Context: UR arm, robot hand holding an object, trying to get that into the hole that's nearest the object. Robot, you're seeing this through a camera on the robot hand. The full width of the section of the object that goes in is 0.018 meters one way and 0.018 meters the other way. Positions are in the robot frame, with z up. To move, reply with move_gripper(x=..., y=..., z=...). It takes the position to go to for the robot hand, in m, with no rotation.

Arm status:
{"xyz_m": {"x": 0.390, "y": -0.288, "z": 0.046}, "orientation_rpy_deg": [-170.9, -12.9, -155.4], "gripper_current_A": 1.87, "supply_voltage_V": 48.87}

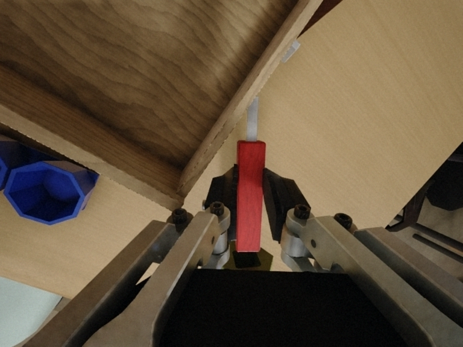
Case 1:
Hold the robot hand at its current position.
move_gripper(x=0.390, y=-0.288, z=0.046)
